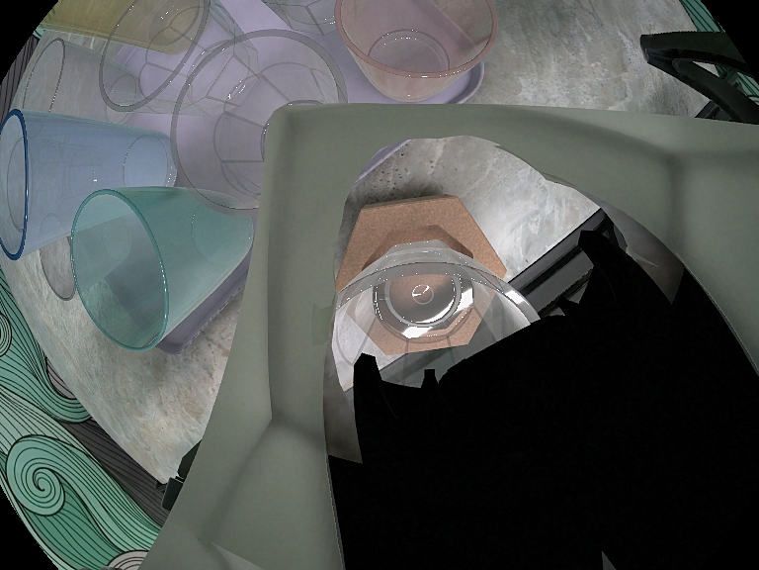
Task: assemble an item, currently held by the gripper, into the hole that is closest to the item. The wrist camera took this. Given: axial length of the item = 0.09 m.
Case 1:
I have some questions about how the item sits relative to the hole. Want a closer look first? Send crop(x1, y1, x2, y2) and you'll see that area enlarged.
crop(310, 160, 520, 370)
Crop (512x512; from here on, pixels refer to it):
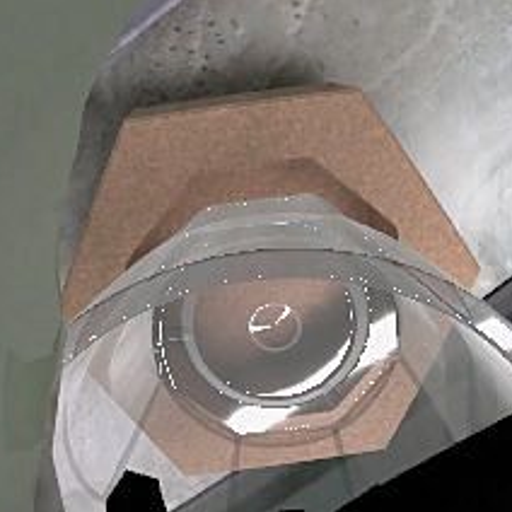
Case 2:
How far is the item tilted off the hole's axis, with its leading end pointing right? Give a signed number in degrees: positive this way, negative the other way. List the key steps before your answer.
Leading end at (274, 321)
50 mm back along its center line: (281, 418)
If it were straight, that would be at (304, 420)
The difference has a component of 20.8 px left
At about 5.54 px/mm, that's 20.8 / 5.54 = 3.8 mm
Its rear end leans asin(3.8 / 50) = 4° that way, so its leading end points right
Answer: 4
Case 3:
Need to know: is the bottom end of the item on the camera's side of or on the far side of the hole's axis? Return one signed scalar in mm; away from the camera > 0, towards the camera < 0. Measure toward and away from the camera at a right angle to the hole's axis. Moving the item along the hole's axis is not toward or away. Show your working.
Leading end at (274, 321), hole at (268, 299)
Gap along the axis ≈ 6.4 mm
Pushed straight in, it lands at (272, 312)
Its miss has a component of 13.9 px away from the camera
Scale that way ≈ 3.73 px/mm
Offset = 13.9 / 3.73 = 3.7 mm
Answer: 3.7
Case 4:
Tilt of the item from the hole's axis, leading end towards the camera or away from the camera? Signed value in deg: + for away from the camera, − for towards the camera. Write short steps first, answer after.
If it were straight, the item would be seen about 22° from end-on
It's seen about 20° from end-on
Its rear end leans 22 - 20 = 2° towards the camera, so its leading end points away from the camera
Answer: 2
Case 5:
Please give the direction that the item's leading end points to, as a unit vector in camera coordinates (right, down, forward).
[0.11, -0.32, 0.94]
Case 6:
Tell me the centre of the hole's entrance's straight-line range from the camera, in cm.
18.1 cm
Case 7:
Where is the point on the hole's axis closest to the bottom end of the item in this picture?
(271, 307)
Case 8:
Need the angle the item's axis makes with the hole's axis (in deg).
5°
